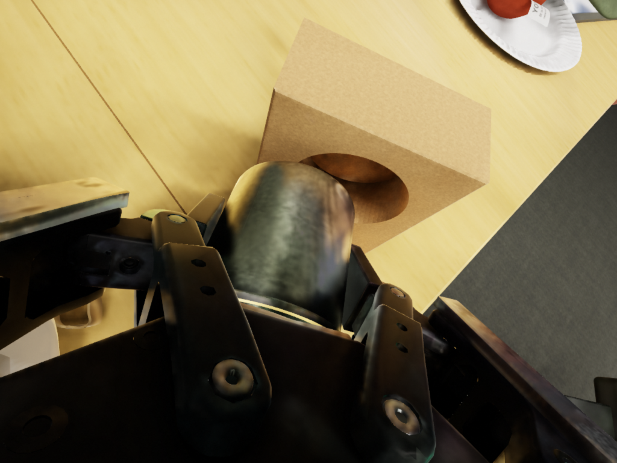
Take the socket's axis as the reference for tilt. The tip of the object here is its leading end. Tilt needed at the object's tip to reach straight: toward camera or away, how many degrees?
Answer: Toward, 8.7°
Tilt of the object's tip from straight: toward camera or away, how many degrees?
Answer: Away, 8.7°
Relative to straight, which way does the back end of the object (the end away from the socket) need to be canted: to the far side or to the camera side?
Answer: Far side
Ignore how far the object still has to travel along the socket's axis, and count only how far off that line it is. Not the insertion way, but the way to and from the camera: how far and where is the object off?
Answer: 1.7 mm too close to the camera
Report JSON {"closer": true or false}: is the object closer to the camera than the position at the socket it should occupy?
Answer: {"closer": true}
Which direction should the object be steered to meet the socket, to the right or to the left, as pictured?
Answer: It should be steered to the right.
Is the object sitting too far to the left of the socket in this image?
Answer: Yes
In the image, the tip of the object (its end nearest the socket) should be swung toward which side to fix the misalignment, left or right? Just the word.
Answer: right
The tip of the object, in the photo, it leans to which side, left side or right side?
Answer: left
